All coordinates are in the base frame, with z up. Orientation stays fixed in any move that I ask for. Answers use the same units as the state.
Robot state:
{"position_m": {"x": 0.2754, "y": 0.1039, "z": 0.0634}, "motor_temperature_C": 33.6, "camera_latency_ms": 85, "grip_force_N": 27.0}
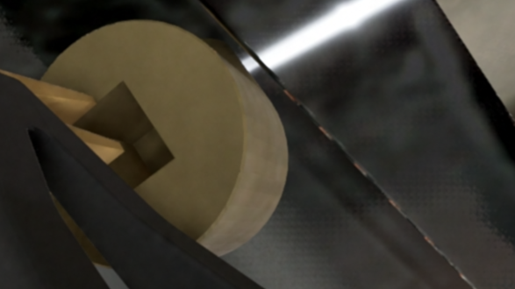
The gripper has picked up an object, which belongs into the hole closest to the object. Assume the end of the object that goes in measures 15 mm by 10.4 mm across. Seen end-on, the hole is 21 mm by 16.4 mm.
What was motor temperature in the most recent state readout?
33.6 C
